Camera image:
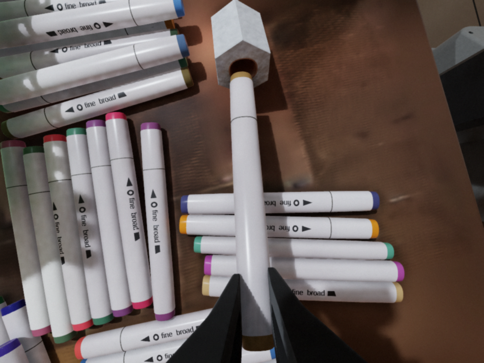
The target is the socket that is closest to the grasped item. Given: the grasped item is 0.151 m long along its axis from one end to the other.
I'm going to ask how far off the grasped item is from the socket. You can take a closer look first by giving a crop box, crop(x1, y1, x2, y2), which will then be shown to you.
crop(190, 30, 310, 150)
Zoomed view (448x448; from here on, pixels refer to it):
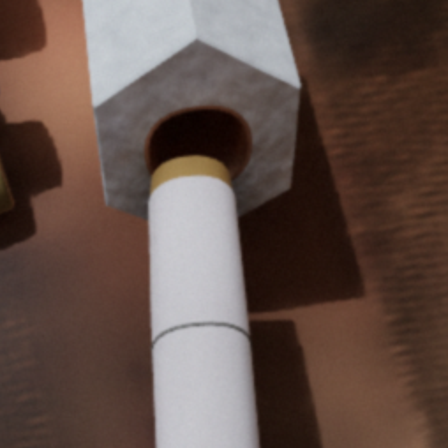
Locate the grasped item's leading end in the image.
(190, 181)
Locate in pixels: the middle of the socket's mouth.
(198, 150)
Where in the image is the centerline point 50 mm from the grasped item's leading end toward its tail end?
(206, 424)
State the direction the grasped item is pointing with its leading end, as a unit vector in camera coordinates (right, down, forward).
[-0.05, -0.93, 0.37]
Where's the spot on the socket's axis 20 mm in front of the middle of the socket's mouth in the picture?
(212, 231)
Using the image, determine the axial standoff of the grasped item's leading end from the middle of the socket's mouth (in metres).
0.0019 m
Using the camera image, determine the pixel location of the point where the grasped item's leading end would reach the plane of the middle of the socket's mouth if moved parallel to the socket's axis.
(189, 174)
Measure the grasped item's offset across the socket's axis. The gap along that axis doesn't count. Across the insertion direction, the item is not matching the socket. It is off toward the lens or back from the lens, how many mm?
Back from the lens, 4.3 mm.
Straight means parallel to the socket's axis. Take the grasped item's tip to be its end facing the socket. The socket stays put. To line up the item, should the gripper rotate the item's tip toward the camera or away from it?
Rotate the tip 5° away from the camera.
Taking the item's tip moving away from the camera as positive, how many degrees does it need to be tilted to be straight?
5°
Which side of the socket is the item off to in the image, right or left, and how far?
Left, 2.3 mm
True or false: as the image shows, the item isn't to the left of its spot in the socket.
False
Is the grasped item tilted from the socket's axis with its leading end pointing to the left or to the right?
Right
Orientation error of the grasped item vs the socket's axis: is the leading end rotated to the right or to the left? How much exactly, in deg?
Right, 4°
